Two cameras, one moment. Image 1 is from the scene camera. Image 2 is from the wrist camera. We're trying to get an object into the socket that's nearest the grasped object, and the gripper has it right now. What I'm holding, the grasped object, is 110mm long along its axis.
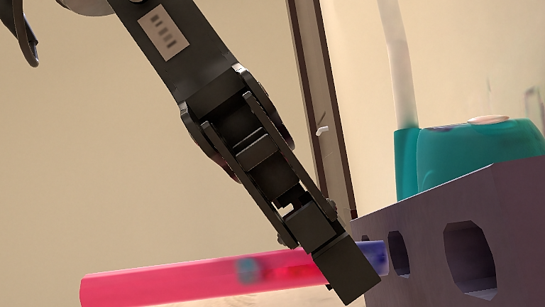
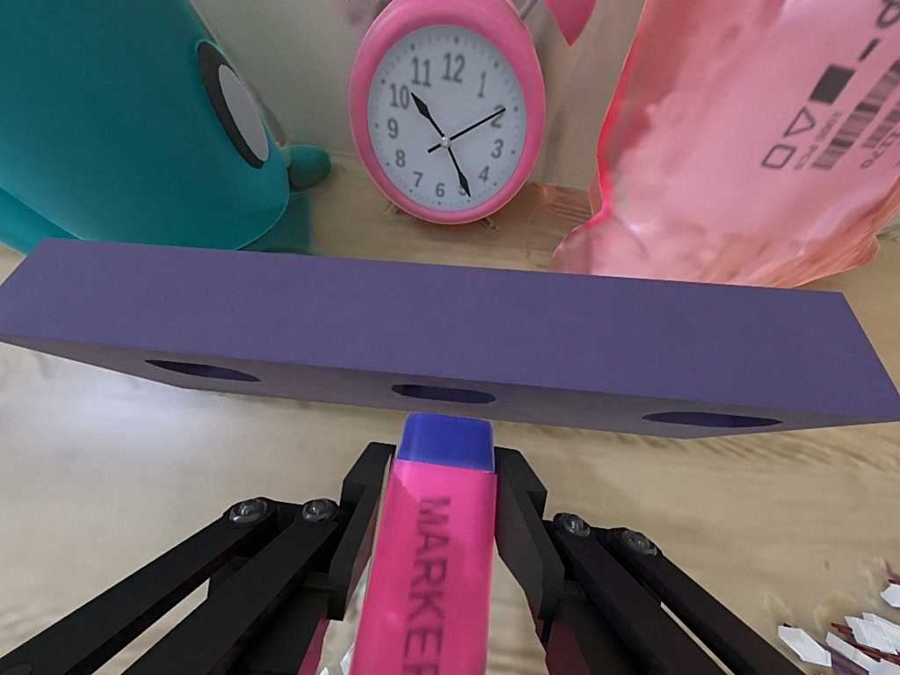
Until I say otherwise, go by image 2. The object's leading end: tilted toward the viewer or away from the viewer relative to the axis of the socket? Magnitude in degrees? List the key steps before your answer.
Leading end at x=449, y=420
30 mm back along its center line: x=434, y=561
If it were straight, that would be at x=436, y=558
The difference has a component of 3.2 px toward the viewer
At about 1.57 px/mm, that's 3.2 / 1.57 = 2.0 mm
Its tail end leans asin(2.0 / 30) = 4° that way, so its leading end points away from the viewer
=> away, 4°
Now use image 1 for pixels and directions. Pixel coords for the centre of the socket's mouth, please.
x=398, y=253
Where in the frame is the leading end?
x=382, y=257
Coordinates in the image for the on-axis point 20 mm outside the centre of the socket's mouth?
x=346, y=262
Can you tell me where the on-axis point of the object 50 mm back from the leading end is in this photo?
x=249, y=269
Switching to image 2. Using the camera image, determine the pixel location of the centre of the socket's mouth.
x=443, y=394
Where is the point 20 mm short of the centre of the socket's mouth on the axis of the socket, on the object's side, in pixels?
x=434, y=474
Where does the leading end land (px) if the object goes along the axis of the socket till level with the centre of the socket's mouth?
x=452, y=395
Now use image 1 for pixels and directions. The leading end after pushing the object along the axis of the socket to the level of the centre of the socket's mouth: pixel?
x=399, y=254
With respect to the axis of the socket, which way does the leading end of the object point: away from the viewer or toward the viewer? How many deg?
0°
